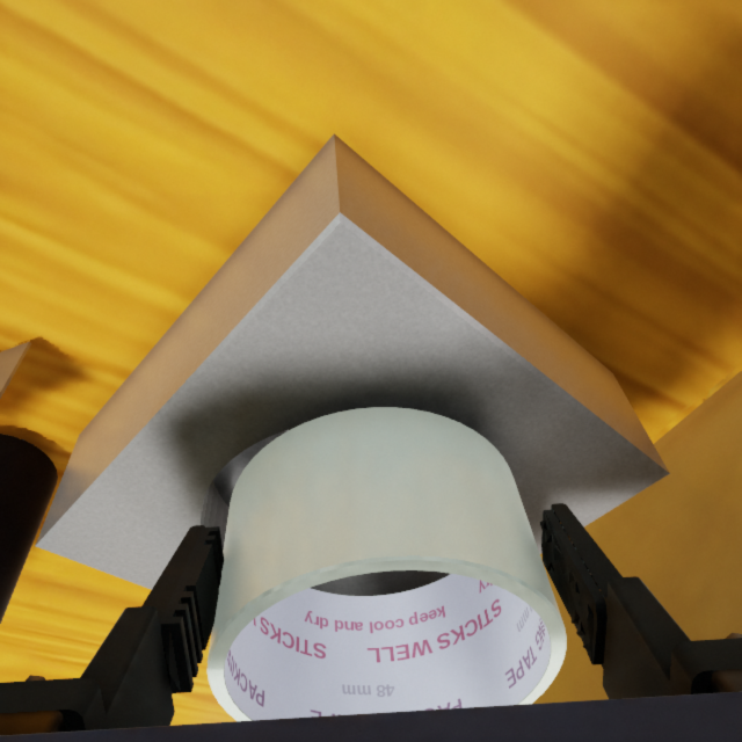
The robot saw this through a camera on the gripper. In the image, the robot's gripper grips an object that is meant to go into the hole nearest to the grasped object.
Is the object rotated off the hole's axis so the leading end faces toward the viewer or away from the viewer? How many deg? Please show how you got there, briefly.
If it were straight, the object would be seen about 52° from end-on
It's seen about 49° from end-on
Its rear end leans 52 - 49 = 3° toward the viewer, so its leading end points away from the viewer
So: 3 deg away
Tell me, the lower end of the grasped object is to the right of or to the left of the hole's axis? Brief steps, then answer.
Leading end at [374, 516], hole at [348, 525]
Gap along the axis ≈ 4.7 mm
Pushed straight in, it lands at [373, 504]
Its miss has a component of 26.5 px to the right
Scale that way ≈ 3.29 px/mm
Offset = 26.5 / 3.29 = 8.1 mm
So: right
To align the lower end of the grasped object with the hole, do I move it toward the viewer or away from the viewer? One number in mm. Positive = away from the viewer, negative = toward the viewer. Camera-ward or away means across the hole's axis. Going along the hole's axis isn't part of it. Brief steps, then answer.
Leading end at [374, 516], hole at [348, 525]
Gap along the axis ≈ 4.7 mm
Pushed straight in, it lands at [373, 504]
Its miss has a component of 19.1 px toward the viewer
Scale that way ≈ 2.1 px/mm
Offset = 19.1 / 2.1 = 9.1 mm
So: +9.1
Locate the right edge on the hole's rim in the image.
[491, 513]
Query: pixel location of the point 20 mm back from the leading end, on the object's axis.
[379, 573]
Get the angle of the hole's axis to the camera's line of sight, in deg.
52
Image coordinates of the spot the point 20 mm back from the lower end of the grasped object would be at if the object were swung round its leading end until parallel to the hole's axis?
[379, 576]
